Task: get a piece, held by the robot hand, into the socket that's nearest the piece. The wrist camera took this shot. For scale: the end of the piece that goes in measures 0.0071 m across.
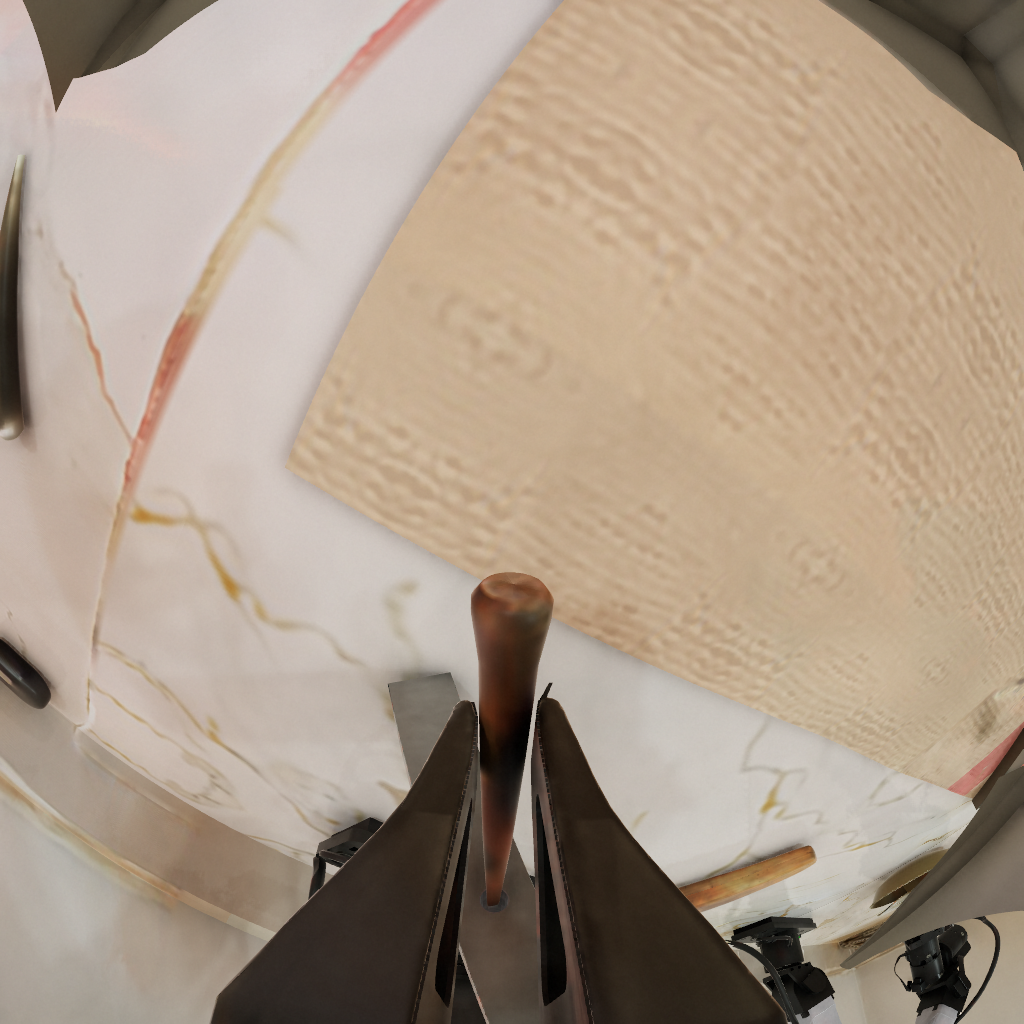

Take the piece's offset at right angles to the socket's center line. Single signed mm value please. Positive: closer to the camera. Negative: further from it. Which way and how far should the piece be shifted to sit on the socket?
-2.2

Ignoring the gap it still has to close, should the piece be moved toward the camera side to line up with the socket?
No

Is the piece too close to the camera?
Yes.

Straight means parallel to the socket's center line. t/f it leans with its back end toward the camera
false

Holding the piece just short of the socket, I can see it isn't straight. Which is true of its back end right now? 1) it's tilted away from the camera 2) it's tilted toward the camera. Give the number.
1

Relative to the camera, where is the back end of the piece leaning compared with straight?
Away from the camera
